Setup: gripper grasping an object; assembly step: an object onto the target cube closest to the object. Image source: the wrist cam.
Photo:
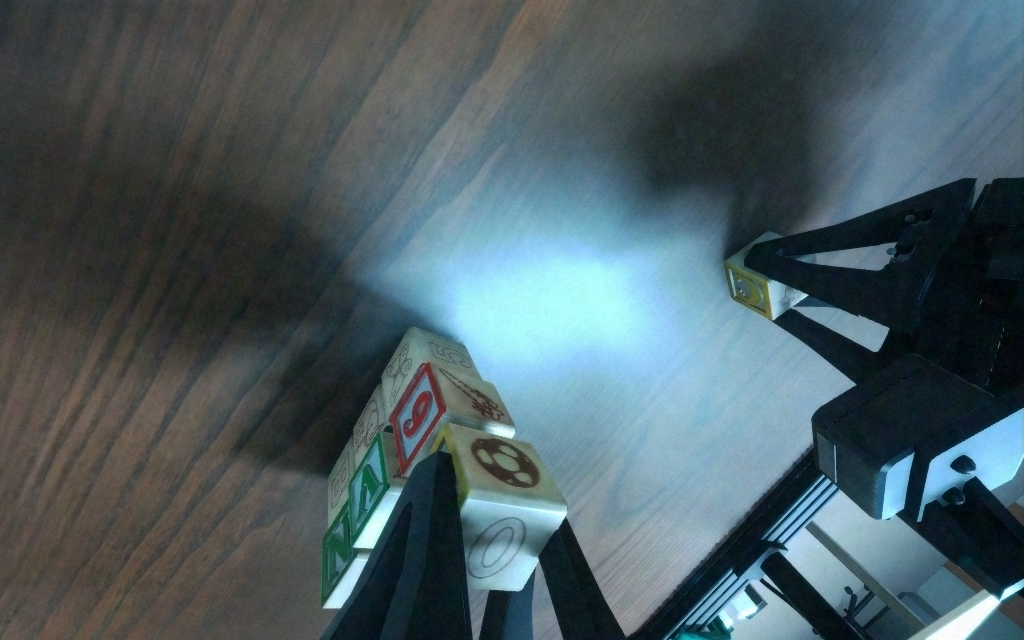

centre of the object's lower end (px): (468,470)
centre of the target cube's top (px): (461,453)
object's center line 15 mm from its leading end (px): (481,504)
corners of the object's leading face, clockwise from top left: (445,419), (529,440), (489,514), (404,500)
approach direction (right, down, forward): [-0.35, -0.46, 0.82]
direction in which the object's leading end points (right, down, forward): [-0.33, -0.35, 0.88]
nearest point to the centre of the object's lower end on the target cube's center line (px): (470,478)
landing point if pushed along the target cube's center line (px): (460,445)

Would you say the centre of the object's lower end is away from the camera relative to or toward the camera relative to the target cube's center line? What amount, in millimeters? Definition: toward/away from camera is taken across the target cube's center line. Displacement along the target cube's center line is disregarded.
toward, 4 mm

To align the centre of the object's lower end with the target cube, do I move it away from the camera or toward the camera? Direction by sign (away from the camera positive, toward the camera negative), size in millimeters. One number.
4

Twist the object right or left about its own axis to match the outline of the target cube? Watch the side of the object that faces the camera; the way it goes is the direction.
right

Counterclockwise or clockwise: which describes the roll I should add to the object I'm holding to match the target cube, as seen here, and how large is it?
Clockwise, 4°.

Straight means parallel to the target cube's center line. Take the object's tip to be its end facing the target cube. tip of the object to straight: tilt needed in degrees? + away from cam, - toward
-7°

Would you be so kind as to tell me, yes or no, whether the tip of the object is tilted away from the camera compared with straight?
Yes

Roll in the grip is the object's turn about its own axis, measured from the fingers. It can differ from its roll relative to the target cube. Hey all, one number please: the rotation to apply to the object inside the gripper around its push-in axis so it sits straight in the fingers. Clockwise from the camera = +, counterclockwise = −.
4°

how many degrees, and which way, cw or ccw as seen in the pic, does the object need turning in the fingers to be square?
4° cw
